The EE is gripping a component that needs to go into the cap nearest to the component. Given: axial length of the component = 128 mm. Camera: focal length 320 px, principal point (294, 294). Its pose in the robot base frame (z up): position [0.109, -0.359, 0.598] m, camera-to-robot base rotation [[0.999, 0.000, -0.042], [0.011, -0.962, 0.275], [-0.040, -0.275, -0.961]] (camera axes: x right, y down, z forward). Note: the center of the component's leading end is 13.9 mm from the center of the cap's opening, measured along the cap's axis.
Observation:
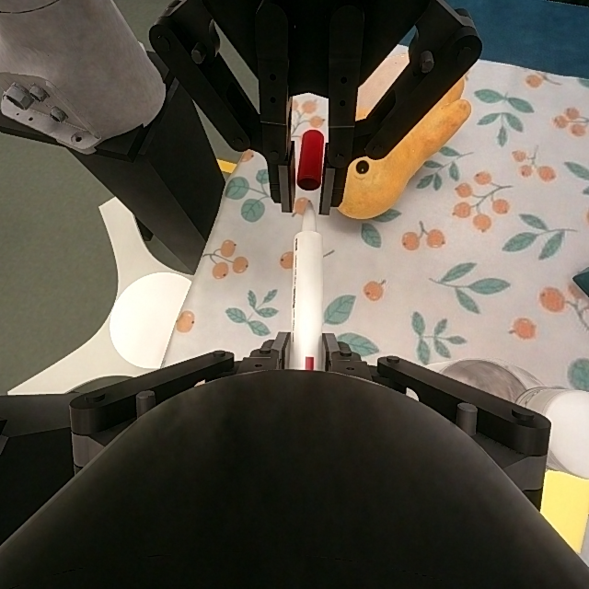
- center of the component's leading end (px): (309, 203)
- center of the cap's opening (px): (308, 184)
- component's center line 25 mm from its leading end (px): (308, 236)
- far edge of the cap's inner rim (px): (308, 190)
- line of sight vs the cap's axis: 56°
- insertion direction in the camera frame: [0.10, -0.96, 0.26]
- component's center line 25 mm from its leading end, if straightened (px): (305, 238)
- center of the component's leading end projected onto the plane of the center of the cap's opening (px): (311, 184)
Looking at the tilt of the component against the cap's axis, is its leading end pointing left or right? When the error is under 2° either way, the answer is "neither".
left
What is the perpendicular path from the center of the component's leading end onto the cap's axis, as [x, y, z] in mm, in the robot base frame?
[-1.7, 0.1, 0.0]
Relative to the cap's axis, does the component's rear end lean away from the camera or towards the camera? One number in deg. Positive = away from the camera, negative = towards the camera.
-5
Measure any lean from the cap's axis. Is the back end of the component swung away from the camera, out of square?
No
